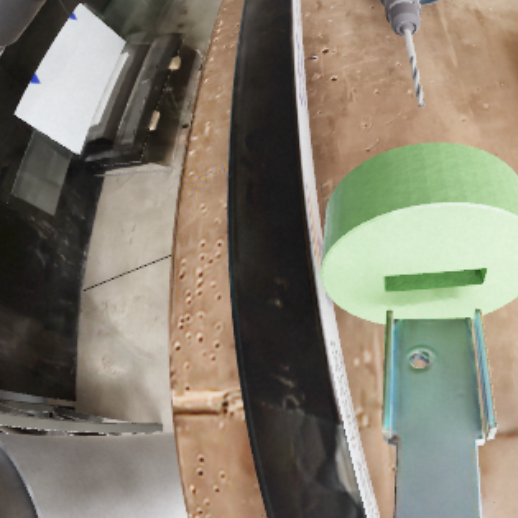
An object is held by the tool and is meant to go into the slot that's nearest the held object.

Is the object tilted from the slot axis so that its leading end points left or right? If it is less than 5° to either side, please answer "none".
none

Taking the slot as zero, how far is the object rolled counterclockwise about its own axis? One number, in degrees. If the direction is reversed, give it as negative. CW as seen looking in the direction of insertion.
+1

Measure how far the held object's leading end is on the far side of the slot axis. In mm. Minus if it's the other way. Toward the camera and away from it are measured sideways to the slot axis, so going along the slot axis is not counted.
+11.6

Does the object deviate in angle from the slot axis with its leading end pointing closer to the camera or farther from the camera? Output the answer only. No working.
Farther

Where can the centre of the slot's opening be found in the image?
[435, 280]

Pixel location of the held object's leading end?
[433, 315]

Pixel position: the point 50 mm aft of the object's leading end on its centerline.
[437, 424]

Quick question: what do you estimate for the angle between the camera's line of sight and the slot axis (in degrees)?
59°

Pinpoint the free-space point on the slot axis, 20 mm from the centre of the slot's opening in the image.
[440, 324]

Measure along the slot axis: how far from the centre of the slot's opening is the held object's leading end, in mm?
10.1 mm

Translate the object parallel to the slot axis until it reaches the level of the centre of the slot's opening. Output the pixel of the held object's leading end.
[430, 294]

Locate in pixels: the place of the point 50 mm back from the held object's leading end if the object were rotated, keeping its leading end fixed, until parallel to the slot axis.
[446, 432]
